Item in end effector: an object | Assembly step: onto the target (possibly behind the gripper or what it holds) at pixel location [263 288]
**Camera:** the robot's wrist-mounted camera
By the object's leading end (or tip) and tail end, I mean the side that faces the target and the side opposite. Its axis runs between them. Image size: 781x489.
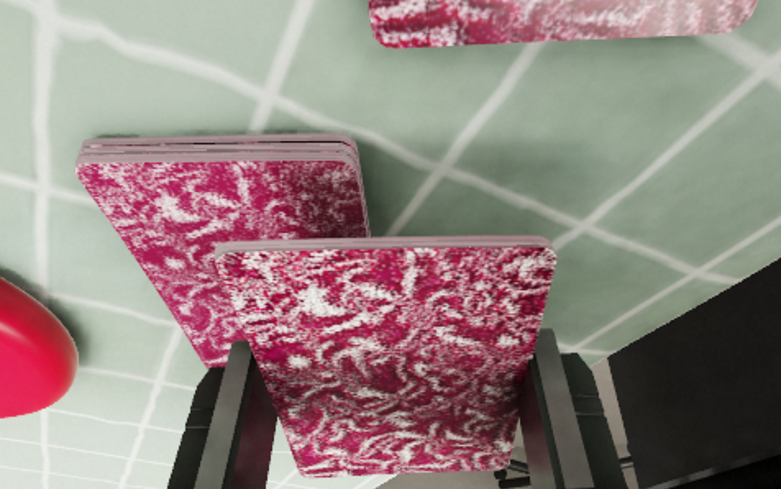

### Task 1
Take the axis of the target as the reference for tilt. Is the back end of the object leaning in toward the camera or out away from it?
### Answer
toward
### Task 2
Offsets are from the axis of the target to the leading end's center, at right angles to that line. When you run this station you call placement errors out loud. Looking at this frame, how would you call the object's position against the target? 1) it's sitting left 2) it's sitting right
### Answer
2
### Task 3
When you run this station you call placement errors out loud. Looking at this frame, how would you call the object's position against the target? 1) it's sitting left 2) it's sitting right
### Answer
2
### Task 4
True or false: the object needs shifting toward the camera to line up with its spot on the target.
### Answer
False
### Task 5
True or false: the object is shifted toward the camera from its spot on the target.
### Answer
True
